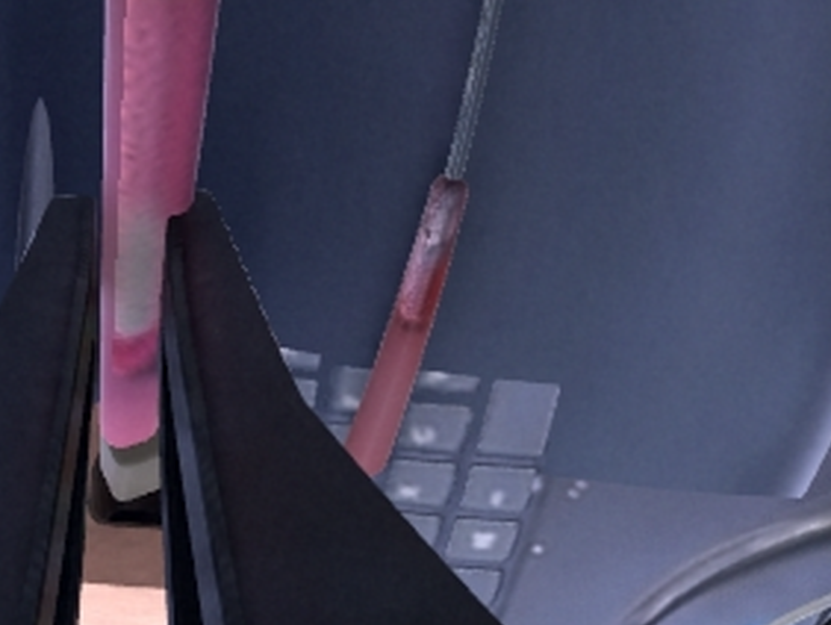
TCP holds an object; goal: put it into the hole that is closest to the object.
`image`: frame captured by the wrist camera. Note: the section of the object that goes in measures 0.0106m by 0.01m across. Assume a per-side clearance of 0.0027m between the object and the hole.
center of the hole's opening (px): (137, 487)
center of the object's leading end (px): (132, 473)
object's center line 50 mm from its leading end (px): (142, 369)
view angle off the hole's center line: 21 deg
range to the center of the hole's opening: 18.7 cm
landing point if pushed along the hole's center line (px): (134, 488)

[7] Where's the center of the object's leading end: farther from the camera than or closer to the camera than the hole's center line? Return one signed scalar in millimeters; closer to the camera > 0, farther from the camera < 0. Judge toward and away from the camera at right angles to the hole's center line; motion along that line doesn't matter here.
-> 0

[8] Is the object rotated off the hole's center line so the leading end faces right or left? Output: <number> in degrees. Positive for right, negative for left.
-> -3

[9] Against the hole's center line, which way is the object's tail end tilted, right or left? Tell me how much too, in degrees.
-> right, 3 deg

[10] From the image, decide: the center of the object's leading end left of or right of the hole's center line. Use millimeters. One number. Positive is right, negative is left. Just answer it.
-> -1

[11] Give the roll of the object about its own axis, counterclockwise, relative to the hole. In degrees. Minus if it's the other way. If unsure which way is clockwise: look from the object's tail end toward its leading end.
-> 27

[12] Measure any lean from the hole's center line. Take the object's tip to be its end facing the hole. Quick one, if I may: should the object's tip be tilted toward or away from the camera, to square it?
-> Toward

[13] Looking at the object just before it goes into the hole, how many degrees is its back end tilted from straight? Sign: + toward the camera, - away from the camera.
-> +5°
